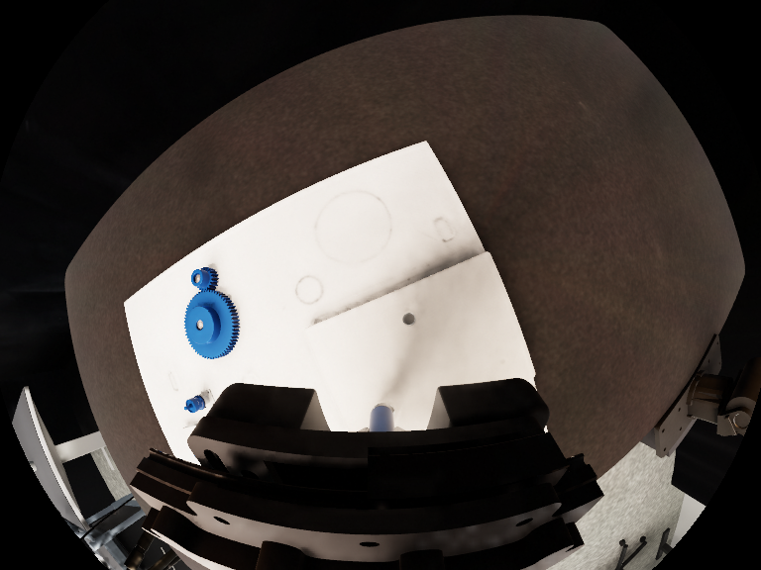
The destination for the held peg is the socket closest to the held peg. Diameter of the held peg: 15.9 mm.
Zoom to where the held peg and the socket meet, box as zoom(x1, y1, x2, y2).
zoom(330, 350, 430, 450)
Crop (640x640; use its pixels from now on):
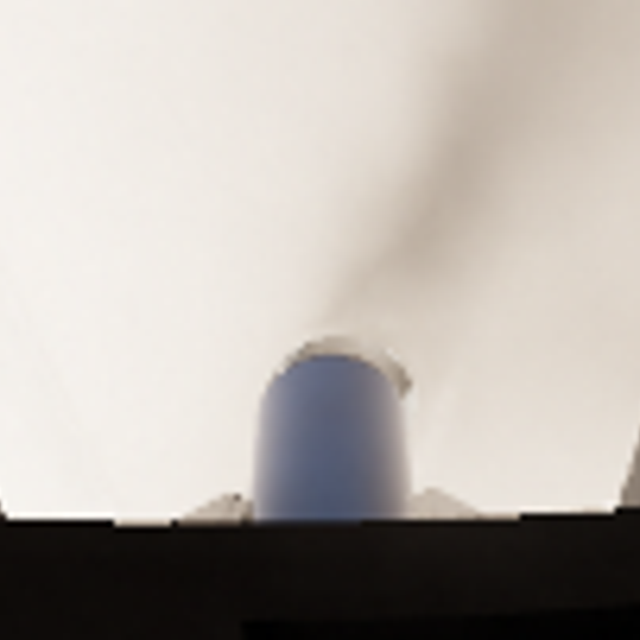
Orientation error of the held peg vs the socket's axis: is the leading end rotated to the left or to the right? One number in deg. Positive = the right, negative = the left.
-4
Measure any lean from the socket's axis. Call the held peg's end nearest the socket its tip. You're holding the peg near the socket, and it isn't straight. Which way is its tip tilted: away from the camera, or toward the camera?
toward
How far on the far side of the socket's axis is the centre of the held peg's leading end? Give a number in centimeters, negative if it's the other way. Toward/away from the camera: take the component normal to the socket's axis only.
-0.52
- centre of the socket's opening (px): [340, 404]
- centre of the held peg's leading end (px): [331, 417]
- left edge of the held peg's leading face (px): [256, 408]
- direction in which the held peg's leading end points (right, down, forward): [0.00, 0.01, 1.00]
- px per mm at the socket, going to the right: 8.7
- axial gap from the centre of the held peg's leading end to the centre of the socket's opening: 1.66 cm
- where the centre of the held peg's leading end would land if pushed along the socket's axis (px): [340, 363]
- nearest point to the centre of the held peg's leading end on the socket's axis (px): [331, 460]
